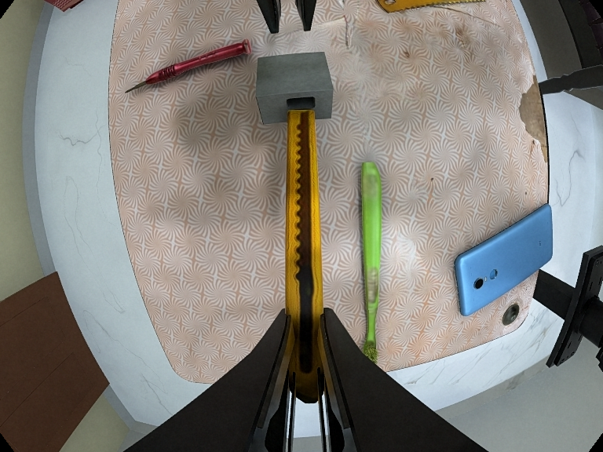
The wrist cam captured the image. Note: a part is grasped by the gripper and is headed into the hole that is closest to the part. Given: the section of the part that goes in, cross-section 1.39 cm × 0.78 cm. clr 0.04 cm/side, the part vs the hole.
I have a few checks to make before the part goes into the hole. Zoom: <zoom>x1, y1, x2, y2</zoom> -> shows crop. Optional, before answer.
<zoom>230, 70, 370, 210</zoom>
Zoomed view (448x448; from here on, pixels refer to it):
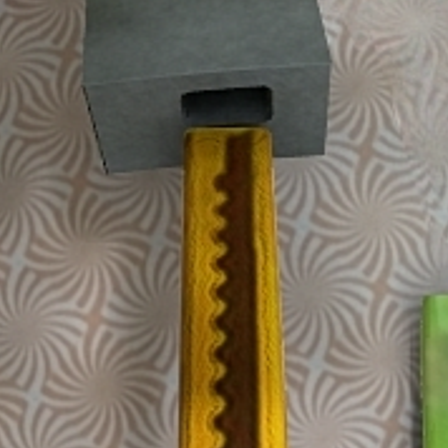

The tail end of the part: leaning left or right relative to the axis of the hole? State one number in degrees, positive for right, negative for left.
-3

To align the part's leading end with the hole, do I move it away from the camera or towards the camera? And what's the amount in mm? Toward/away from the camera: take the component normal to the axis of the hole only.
Towards, 5.4 mm

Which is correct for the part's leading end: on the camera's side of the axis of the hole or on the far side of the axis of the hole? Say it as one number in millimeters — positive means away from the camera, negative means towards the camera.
5.4

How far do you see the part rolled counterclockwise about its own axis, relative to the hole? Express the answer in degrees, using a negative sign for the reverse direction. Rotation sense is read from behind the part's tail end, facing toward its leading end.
-2

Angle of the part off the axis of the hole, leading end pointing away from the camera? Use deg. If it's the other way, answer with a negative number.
3

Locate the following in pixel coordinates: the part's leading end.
(227, 140)

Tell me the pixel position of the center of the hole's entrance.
(227, 107)

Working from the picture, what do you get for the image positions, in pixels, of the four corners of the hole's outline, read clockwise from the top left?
(178, 92), (273, 85), (273, 121), (183, 128)

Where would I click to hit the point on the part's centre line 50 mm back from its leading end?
(231, 412)

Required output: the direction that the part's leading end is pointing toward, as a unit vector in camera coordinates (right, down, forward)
[-0.01, -0.94, 0.34]

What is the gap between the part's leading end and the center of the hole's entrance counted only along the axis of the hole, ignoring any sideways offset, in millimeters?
2.7 mm

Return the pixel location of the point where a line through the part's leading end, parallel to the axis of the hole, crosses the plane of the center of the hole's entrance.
(226, 129)

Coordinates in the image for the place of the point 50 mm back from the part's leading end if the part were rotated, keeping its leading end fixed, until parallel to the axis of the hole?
(254, 419)
